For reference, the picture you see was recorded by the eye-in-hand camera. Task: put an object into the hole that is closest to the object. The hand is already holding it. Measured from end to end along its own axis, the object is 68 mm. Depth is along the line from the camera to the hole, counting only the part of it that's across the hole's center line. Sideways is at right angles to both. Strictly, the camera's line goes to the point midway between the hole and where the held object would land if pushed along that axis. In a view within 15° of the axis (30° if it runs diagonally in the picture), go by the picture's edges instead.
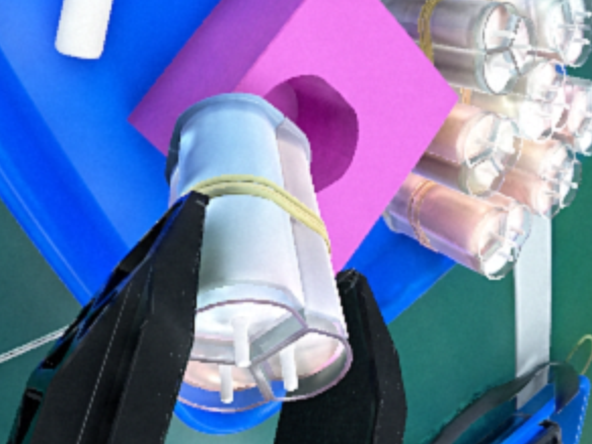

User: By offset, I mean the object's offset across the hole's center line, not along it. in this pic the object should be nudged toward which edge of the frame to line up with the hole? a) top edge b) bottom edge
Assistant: a

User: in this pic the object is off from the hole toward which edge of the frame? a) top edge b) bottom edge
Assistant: b

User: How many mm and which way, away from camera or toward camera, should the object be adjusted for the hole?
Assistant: 22.4 mm away from the camera.

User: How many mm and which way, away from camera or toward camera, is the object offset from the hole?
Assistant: 22.4 mm toward the camera.

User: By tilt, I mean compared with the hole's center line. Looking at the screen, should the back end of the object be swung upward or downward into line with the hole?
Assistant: upward

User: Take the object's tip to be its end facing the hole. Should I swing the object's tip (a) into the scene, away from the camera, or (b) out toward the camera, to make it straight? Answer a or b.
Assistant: b

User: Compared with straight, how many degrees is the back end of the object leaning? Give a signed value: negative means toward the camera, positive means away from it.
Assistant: -9°
